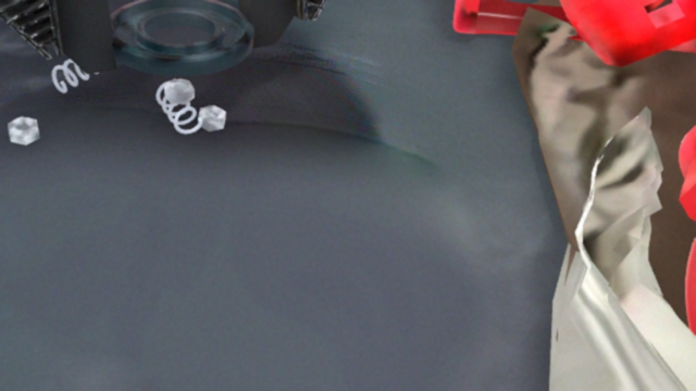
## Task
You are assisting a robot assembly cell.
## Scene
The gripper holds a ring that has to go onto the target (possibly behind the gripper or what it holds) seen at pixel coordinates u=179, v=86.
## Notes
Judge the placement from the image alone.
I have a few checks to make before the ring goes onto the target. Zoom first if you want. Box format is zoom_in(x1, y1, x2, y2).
zoom_in(60, 0, 310, 250)
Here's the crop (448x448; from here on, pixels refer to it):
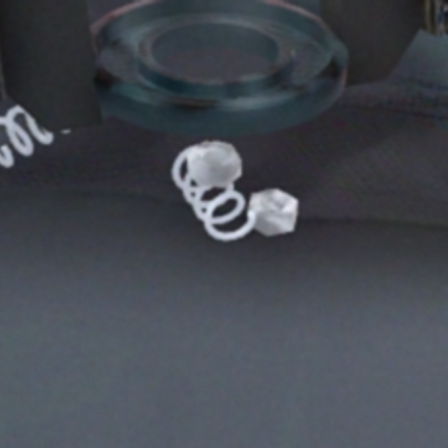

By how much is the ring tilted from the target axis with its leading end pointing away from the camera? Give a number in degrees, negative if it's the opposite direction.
-9

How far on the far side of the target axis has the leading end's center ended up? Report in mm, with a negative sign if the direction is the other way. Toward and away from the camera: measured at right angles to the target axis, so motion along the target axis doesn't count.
1

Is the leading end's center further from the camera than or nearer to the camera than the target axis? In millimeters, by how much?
1 mm further

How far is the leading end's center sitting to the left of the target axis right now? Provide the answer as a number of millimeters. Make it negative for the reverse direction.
0

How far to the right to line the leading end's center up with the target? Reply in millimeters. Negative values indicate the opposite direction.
0
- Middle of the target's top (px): (215, 154)
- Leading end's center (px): (216, 74)
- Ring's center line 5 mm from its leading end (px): (215, 49)
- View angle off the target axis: 52°
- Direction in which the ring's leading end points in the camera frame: [-0.09, 0.79, 0.60]
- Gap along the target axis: 18 mm
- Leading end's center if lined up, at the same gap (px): (214, 77)
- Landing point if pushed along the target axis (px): (217, 152)
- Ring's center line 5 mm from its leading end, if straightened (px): (216, 51)
